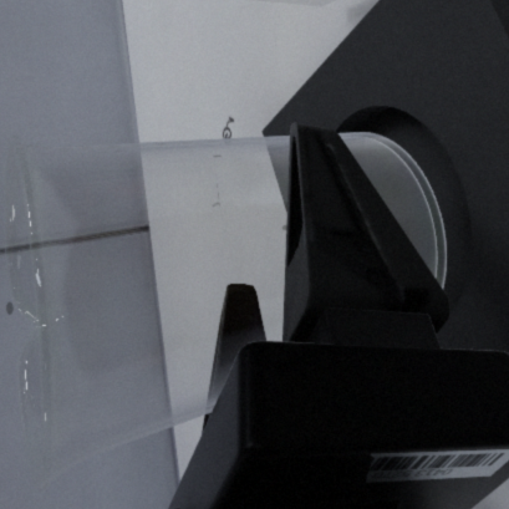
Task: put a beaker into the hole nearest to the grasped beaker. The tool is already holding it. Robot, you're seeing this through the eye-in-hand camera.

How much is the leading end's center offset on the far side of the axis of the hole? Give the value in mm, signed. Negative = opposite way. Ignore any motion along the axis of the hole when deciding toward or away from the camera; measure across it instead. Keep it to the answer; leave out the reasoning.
+4.1
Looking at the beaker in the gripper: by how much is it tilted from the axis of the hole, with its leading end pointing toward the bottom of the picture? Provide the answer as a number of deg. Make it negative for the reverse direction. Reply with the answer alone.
+2
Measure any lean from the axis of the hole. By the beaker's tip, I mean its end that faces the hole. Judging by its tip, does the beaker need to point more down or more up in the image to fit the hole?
up
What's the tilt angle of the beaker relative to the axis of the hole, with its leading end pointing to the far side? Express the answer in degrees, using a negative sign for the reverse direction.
-1
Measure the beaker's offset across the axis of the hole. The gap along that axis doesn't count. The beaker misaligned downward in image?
Yes
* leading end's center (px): [375, 234]
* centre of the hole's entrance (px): [382, 218]
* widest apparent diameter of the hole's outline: 230 px
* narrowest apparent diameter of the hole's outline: 148 px
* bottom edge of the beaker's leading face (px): [396, 337]
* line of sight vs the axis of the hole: 50°
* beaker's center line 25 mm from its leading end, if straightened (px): [316, 248]
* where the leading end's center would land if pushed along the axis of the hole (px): [378, 233]
